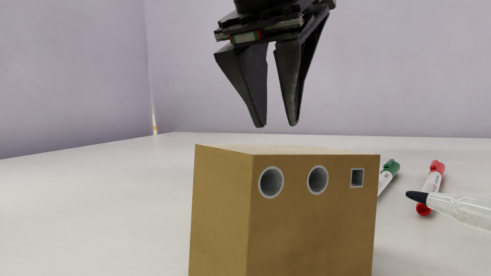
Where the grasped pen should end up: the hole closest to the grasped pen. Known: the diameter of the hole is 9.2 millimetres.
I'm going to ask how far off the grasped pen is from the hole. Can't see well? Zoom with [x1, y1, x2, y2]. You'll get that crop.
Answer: [260, 40, 480, 260]
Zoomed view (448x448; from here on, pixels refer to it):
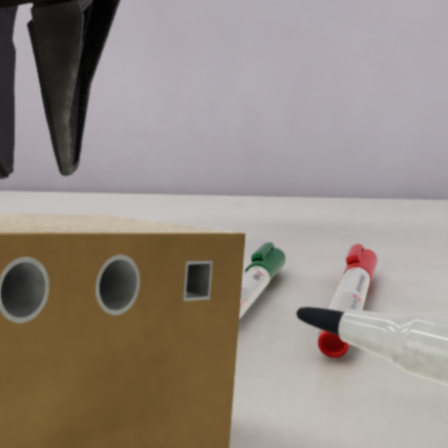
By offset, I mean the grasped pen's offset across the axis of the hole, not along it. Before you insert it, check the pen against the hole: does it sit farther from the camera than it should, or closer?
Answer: Farther
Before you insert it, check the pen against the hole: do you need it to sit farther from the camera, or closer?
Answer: Closer
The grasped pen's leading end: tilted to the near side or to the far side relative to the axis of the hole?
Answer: Near side
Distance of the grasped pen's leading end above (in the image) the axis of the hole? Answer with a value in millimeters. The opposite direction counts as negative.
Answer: +1.9
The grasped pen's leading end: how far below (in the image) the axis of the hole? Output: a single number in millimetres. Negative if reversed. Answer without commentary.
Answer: -1.9
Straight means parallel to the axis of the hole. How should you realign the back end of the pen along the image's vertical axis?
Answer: Tilt it up
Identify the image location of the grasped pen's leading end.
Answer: (297,312)
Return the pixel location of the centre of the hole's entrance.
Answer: (118,284)
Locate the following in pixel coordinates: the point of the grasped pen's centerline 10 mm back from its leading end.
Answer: (367,330)
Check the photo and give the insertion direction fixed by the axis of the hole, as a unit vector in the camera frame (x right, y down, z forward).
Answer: [-0.56, -0.07, 0.83]
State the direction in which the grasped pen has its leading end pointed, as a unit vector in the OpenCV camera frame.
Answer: [-0.64, -0.14, 0.76]
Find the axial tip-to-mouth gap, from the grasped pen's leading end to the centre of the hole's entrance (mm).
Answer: 34.8
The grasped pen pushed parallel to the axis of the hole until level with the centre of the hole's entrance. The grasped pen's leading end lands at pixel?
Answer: (124,275)
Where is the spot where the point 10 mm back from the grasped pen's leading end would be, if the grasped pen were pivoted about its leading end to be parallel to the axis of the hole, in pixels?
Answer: (364,326)
